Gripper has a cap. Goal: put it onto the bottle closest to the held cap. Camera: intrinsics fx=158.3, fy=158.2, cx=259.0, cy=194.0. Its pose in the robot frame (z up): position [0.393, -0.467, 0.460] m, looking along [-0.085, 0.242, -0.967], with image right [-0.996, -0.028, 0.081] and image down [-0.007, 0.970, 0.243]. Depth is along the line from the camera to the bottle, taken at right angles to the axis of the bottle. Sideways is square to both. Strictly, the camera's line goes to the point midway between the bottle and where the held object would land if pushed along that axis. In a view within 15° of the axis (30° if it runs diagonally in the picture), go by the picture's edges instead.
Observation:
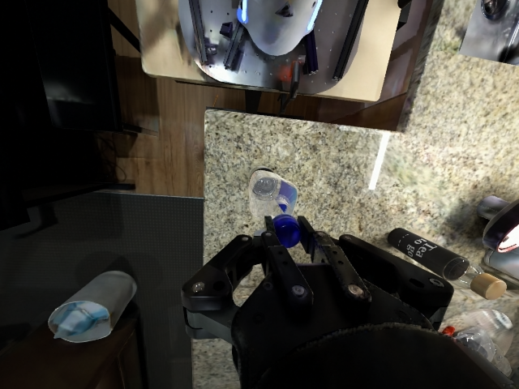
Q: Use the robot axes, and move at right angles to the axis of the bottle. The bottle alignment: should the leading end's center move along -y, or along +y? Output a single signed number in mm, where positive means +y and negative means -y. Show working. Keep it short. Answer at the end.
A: Move right ≈ 4.5 mm, along [-0.86, -0.51, 0.00]
Move farther from the camera ≈ -12.1 mm, along [-0.51, 0.86, 0.00]
y: 4.5 × -0.51 + -12.1 × 0.86 = -12.7 mm
Final answer: -12.7

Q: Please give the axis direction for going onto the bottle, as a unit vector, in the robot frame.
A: [0.00, 0.00, -1.00]

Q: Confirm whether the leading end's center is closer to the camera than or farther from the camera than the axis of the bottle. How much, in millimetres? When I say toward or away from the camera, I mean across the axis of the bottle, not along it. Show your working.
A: Leading end at [283, 226], bottle at [281, 213]
Gap along the axis ≈ 5.8 mm
Pushed straight on, it lands at [282, 224]
Its miss has a component of 10.1 px farther from the camera
Scale that way ≈ 0.83 px/mm
Offset = 10.1 / 0.83 = 12.2 mm
Final answer: Farther, 12.2 mm

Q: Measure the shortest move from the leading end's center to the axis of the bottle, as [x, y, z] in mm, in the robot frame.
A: [2.2, -12.7, 0.0]

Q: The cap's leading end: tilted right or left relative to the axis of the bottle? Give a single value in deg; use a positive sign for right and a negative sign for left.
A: 4

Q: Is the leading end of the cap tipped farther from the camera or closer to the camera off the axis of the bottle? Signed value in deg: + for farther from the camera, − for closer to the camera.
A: -2

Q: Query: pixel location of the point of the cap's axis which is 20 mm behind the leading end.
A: [287, 237]

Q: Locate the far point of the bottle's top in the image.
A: [286, 222]

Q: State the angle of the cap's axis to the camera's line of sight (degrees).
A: 31 degrees
